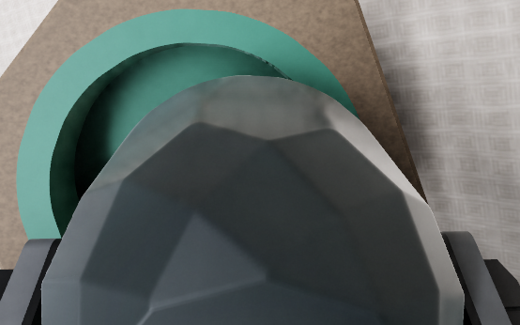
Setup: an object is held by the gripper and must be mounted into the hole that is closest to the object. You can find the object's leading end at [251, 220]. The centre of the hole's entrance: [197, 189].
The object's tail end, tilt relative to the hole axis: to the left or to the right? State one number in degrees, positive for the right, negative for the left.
1

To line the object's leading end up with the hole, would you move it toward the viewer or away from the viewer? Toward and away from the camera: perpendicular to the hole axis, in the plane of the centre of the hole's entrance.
toward

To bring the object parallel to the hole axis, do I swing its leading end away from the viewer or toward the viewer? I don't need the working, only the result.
away

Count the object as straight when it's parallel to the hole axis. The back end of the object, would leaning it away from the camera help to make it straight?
No
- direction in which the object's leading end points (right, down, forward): [-0.05, -0.26, 0.96]

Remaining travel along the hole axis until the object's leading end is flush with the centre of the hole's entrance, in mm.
Hard to tell when looking along the axis: roughly 5 to 20 mm. A look from the side would help.
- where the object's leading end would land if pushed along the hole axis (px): [250, 208]
